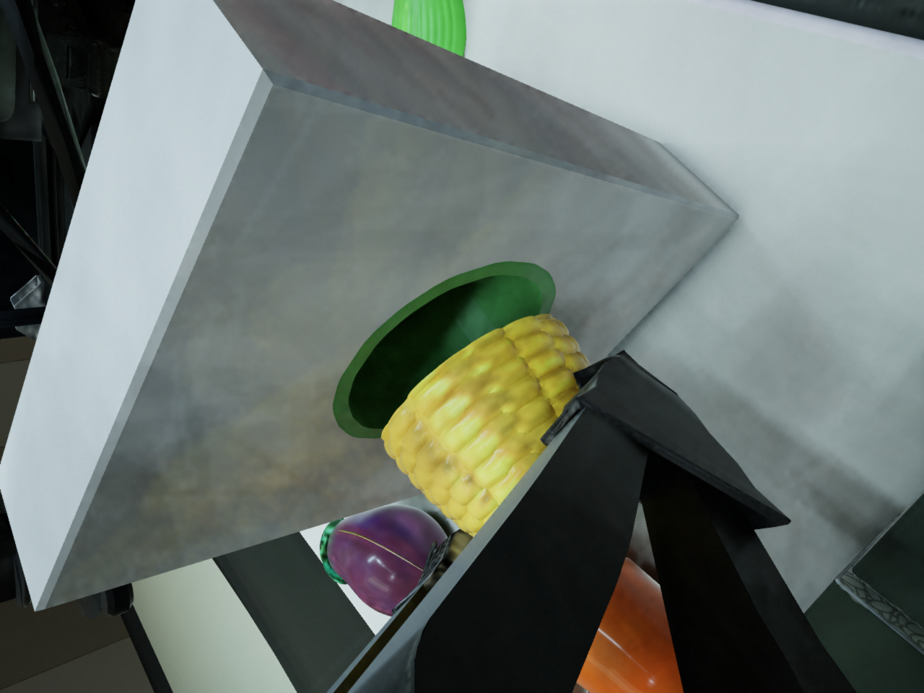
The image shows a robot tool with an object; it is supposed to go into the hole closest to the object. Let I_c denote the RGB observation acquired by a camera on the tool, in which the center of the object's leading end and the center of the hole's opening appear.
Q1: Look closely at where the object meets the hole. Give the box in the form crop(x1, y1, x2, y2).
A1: crop(260, 190, 670, 600)
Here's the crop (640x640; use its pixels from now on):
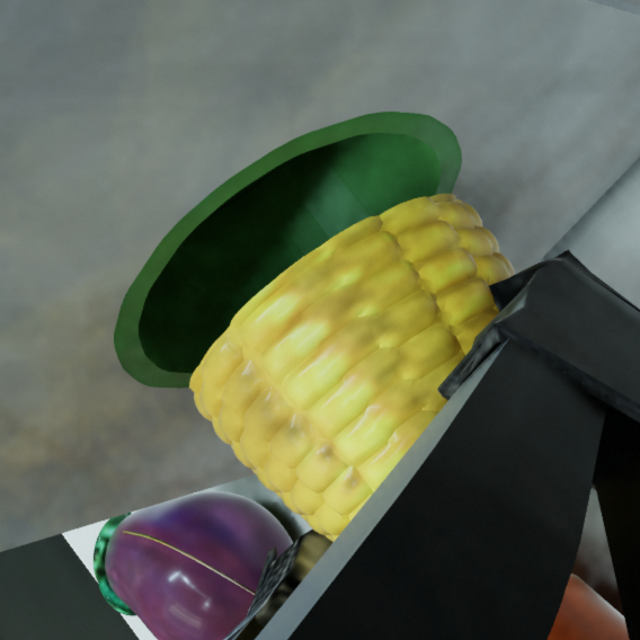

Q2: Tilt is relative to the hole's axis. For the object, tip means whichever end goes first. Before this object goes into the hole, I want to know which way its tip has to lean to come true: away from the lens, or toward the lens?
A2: Away from the lens

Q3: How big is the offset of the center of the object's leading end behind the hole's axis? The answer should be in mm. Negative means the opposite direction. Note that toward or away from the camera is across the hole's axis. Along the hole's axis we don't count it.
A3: 4.2
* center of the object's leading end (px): (330, 305)
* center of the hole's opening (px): (293, 262)
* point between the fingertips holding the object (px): (468, 387)
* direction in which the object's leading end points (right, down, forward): [-0.56, -0.76, 0.33]
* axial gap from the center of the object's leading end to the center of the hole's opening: 5.4 mm
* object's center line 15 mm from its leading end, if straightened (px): (401, 406)
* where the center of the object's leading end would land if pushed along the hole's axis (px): (306, 271)
